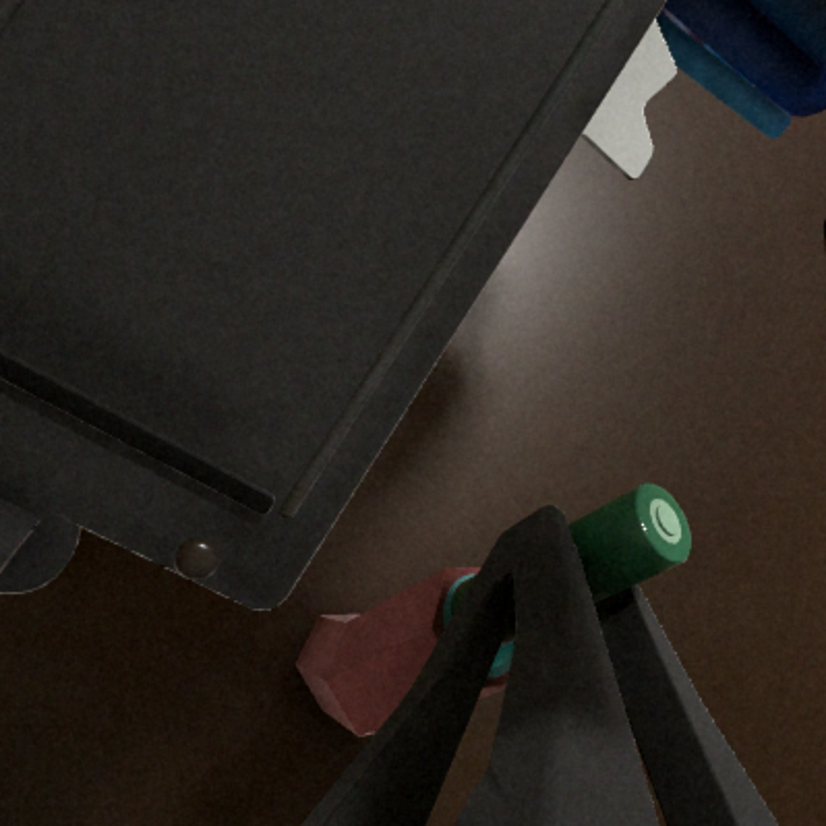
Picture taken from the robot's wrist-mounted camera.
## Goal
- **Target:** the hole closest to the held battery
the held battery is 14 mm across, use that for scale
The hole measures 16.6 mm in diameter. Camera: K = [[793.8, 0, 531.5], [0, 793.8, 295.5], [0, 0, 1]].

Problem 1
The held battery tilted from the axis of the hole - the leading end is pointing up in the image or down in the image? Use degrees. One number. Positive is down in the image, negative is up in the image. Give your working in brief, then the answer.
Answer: Leading end at (476, 615)
50 mm back along its center line: (668, 519)
If it were straight, that would be at (667, 522)
The difference has a component of 2.5 px up in the image
At about 6.34 px/mm, that's 2.5 / 6.34 = 0.4 mm
Its rear end leans asin(0.4 / 50) = 0° that way
Answer: 0
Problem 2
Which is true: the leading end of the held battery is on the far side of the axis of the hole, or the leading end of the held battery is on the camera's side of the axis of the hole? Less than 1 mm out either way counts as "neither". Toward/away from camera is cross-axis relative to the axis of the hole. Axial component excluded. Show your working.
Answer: Leading end at (476, 615), hole at (483, 624)
Gap along the axis ≈ 2.1 mm
Pushed straight in, it lands at (470, 619)
Its miss has a component of 10.3 px towards the camera
Scale that way ≈ 3.71 px/mm
Offset = 10.3 / 3.71 = 2.8 mm
Answer: Camera's side
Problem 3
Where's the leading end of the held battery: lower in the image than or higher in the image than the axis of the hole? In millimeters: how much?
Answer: Higher, 2.0 mm
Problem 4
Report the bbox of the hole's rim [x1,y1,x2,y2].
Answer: [450, 583, 514, 668]
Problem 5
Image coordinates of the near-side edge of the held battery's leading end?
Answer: (452, 627)
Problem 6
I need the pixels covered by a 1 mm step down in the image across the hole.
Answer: 5.2
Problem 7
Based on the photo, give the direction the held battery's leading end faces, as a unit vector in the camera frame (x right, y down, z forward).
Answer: [-0.68, 0.53, 0.51]
